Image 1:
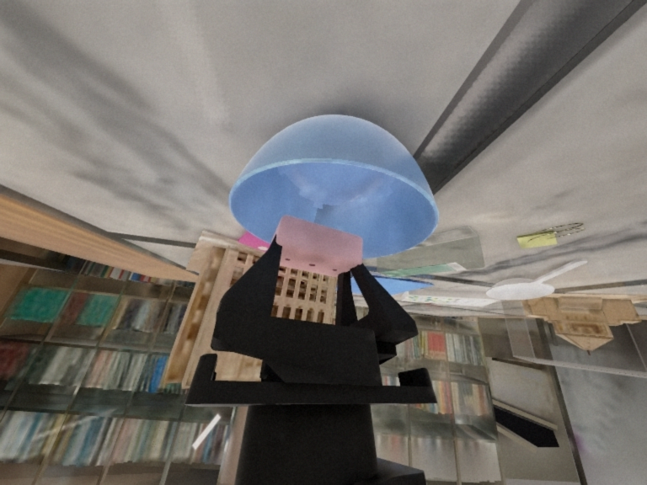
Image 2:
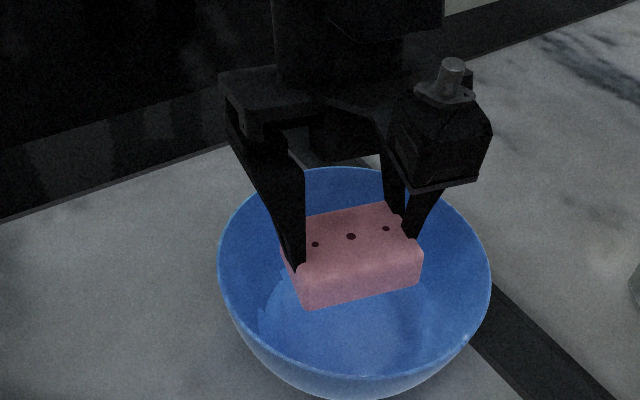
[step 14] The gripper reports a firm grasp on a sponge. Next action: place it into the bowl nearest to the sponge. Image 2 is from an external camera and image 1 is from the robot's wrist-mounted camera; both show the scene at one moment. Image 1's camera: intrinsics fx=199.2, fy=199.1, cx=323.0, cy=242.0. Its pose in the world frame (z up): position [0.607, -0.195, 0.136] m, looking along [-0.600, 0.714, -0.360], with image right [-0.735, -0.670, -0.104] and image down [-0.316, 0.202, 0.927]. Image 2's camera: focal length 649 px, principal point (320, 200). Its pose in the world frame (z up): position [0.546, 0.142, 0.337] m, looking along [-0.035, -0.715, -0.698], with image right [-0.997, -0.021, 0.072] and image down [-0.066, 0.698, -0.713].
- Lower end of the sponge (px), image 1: (315, 236)
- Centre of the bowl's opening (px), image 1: (329, 230)
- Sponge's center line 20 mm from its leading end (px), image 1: (312, 259)
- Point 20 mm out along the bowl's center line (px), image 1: (327, 255)
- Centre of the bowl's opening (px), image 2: (354, 256)
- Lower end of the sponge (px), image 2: (347, 269)
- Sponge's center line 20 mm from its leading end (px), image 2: (350, 242)
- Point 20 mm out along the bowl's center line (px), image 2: (358, 231)
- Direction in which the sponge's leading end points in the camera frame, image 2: [-0.04, 0.75, 0.66]
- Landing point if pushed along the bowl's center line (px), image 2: (347, 273)
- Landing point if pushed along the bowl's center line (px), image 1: (316, 232)
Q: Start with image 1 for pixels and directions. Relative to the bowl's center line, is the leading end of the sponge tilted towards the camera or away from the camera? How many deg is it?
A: Away, 4 degrees
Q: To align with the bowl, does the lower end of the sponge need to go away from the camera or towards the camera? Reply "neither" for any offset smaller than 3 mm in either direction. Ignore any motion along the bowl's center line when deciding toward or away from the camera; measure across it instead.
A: Towards
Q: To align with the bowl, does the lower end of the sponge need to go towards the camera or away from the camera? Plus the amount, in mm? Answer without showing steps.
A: Towards, 6.7 mm
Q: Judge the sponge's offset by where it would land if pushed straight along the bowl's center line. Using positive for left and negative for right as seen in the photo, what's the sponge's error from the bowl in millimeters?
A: +10.6 mm
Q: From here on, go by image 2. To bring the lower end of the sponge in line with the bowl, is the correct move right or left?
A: Right
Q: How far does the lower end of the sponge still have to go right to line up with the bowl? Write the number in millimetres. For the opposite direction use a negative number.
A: 2.3
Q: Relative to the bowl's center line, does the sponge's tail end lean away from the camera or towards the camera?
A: Away
